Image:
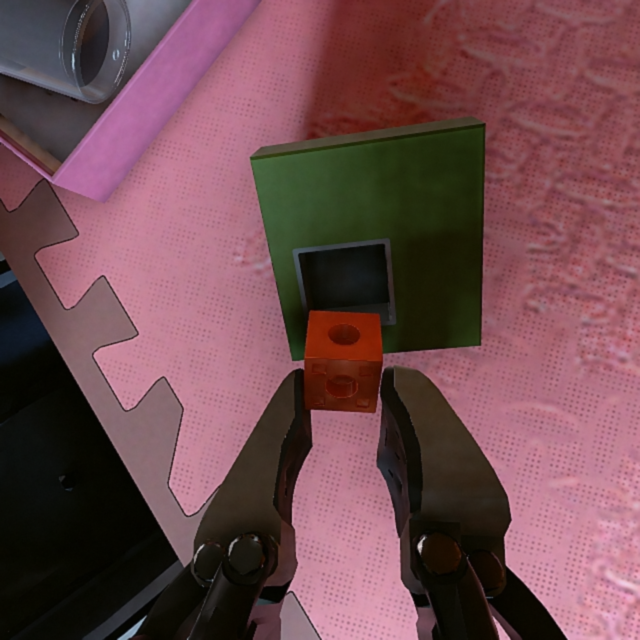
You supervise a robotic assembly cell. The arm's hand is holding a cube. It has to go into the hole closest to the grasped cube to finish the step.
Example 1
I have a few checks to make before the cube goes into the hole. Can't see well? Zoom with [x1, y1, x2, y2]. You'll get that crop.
[250, 130, 540, 420]
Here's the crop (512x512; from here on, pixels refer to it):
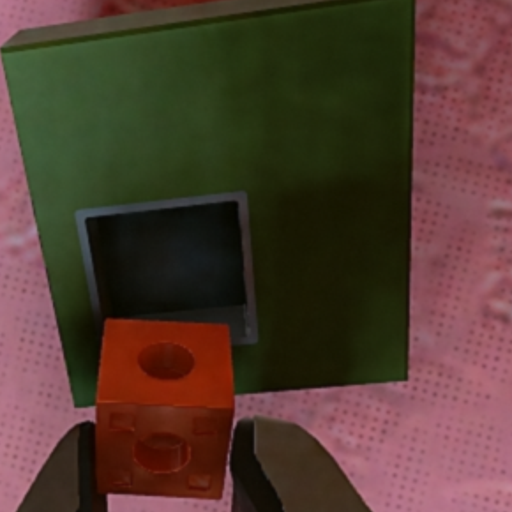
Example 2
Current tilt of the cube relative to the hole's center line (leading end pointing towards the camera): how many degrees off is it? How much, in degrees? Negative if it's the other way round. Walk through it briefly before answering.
If it were straight, the cube would be seen about 31° from end-on
It's seen about 40° from end-on
Its back end leans 40 - 31 = 9° farther from the camera, so its leading end points closer to the camera
So: 9
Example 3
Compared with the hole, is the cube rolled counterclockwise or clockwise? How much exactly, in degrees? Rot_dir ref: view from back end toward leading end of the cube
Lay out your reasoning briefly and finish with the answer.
Across its leading end, its midline runs from (104, 364) to (223, 370)
Matched to the hole, that would run from (105, 372) to (223, 362)
So it's rolled about 10° clockwise
So: 10° clockwise
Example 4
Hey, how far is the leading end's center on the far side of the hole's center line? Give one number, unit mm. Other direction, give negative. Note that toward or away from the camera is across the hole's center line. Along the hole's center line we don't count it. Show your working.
Leading end at (163, 367), hole at (169, 279)
Gap along the axis ≈ 3.7 mm
Pushed straight in, it lands at (164, 356)
Its miss has a component of 77.2 px farther from the camera
Scale that way ≈ 5.31 px/mm
Offset = 77.2 / 5.31 = 14.5 mm
So: 14.5
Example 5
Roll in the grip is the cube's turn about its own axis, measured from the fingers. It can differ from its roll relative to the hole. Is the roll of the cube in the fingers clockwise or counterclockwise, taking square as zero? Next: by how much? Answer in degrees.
7° clockwise
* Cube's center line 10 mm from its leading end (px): (162, 408)
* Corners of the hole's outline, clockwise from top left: (84, 217), (238, 200), (249, 336), (107, 349)
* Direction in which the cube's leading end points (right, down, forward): [0.05, -0.62, 0.78]
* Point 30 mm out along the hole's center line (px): (163, 376)
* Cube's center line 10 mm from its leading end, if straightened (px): (161, 400)
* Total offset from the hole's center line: 14.5 mm
